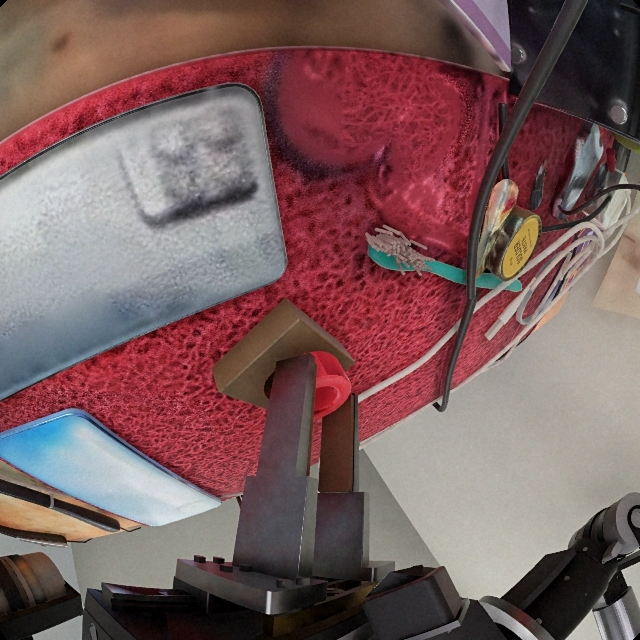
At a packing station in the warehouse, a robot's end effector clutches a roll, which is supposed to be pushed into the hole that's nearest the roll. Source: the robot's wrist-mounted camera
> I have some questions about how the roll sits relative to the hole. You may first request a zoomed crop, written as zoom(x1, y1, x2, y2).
zoom(200, 260, 370, 430)
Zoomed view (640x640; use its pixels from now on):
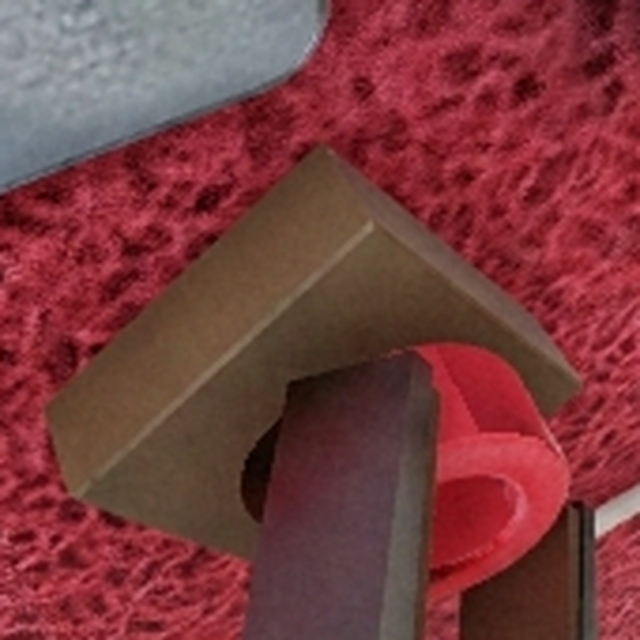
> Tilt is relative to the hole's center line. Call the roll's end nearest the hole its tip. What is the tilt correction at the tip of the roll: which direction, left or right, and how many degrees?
Left, 4°
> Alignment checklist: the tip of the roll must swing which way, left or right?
left
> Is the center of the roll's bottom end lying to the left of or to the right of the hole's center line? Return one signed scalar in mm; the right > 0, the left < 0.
6.1
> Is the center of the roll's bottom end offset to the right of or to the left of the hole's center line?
Right
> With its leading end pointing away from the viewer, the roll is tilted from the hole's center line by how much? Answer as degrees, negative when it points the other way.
3
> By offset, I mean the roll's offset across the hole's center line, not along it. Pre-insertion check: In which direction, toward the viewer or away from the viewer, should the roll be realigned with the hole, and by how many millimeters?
Away from the viewer, 1.9 mm
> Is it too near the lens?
Yes
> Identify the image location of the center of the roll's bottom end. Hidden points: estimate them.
[404, 432]
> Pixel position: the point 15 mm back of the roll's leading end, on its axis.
[448, 526]
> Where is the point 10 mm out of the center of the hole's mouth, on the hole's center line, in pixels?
[393, 515]
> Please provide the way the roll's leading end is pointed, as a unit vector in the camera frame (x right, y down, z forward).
[-0.36, -0.61, 0.71]
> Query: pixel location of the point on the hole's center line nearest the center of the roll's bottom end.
[365, 463]
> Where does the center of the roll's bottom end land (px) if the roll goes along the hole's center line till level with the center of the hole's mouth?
[399, 423]
